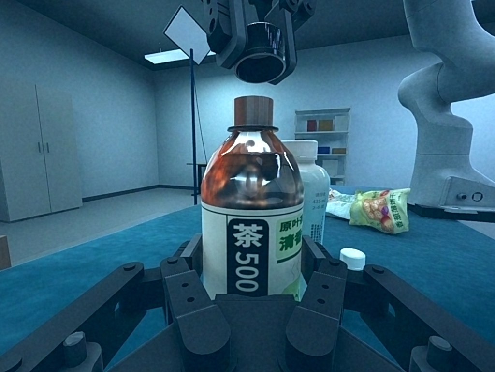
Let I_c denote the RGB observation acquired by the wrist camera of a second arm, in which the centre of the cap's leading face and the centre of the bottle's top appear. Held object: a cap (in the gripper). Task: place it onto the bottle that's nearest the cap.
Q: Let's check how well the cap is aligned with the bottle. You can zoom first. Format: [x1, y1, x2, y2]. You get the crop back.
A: [210, 10, 330, 130]
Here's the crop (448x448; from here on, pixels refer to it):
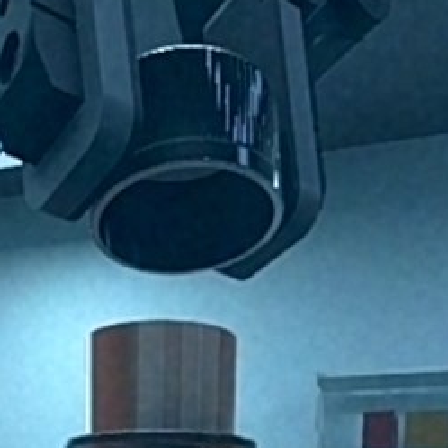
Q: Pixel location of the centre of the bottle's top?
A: (161, 340)
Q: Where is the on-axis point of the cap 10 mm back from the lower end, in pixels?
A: (182, 161)
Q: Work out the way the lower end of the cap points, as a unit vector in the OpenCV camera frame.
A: [0.06, 1.00, -0.04]
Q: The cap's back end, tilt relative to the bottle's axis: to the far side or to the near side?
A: far side
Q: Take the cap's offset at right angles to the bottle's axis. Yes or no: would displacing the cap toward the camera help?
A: No
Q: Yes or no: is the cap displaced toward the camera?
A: Yes
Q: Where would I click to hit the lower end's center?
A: (185, 225)
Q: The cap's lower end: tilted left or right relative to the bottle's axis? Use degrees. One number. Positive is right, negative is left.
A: 4
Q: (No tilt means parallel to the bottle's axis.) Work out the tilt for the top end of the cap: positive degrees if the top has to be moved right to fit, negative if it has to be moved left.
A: +4°
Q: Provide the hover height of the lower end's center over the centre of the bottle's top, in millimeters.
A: 16
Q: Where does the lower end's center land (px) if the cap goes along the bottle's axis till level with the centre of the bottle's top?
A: (184, 331)
